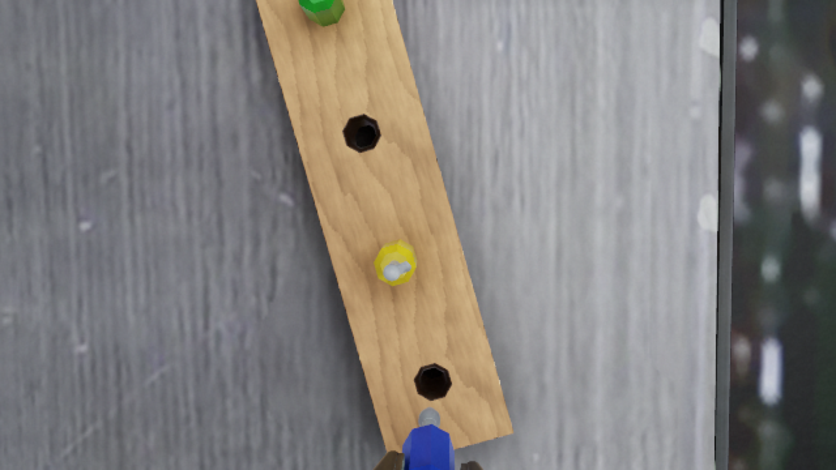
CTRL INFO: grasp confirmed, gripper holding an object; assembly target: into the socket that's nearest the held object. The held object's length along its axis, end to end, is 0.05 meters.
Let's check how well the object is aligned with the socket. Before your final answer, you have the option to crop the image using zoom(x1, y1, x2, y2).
zoom(350, 300, 520, 470)
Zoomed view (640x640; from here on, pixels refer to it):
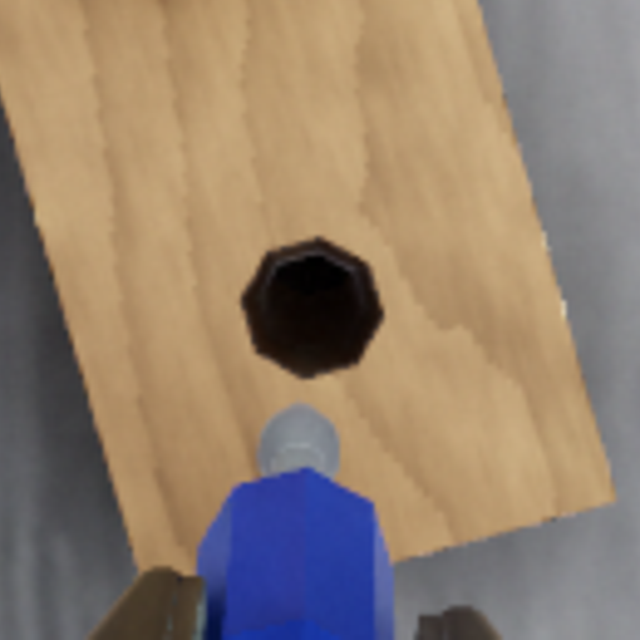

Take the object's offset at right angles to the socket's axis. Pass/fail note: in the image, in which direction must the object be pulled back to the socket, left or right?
Right

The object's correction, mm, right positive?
0.8 mm

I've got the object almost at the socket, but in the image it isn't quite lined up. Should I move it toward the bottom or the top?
bottom

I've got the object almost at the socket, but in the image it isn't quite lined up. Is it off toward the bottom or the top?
top

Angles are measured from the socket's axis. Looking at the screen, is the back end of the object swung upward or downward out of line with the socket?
downward
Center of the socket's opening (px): [312, 308]
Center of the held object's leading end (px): [300, 414]
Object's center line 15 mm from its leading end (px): [296, 536]
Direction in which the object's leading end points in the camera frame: [0.03, -0.20, 0.98]
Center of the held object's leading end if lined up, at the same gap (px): [314, 452]
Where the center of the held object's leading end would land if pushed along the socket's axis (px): [300, 277]
